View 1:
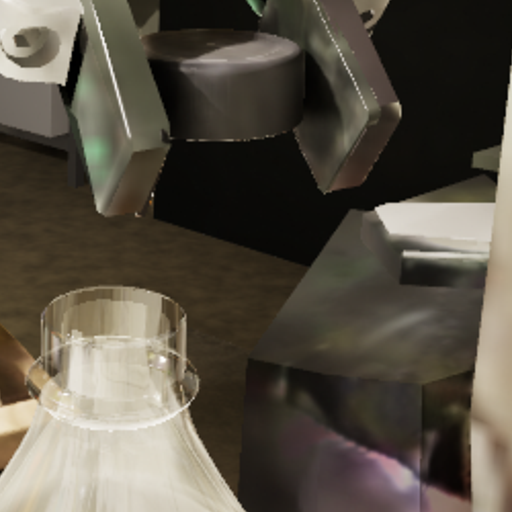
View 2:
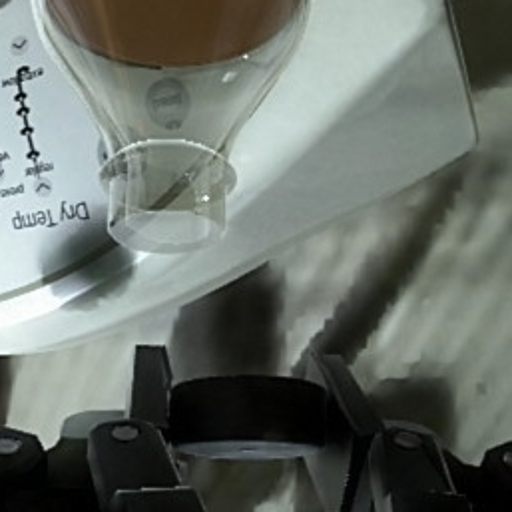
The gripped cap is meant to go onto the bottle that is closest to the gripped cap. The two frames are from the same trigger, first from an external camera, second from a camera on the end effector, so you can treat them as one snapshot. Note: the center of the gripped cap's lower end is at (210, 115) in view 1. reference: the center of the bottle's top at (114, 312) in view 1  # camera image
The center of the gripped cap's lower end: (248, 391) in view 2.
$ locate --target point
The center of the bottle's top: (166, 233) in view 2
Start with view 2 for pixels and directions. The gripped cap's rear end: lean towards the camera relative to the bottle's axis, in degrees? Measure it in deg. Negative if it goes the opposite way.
0
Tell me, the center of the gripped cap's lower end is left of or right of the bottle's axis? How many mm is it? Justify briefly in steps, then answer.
Leading end at (248, 391), bottle at (166, 233)
Gap along the axis ≈ 32.7 mm
Pushed straight on, it lands at (245, 235)
Its miss has a component of 78.7 px right
Scale that way ≈ 4.84 px/mm
Offset = 78.7 / 4.84 = 16.3 mm
Answer: Right, 16.3 mm
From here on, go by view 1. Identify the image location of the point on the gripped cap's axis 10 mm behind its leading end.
(211, 55)
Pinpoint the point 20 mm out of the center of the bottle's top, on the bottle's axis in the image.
(116, 199)
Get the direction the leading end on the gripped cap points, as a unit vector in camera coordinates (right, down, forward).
[0.00, 0.95, 0.32]
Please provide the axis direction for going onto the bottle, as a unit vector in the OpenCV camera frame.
[-0.02, 0.95, 0.31]
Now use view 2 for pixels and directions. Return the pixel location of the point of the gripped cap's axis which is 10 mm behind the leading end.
(247, 442)
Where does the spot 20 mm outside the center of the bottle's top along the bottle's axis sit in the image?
(165, 327)
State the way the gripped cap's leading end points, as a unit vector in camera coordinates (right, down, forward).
[0.04, -0.94, 0.34]
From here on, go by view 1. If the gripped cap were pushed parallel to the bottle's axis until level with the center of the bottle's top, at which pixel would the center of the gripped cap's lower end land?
(202, 299)
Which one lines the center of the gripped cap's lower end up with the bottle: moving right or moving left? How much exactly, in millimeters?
Left, 14.9 mm
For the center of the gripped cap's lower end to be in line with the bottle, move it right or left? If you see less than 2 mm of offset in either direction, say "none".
Left
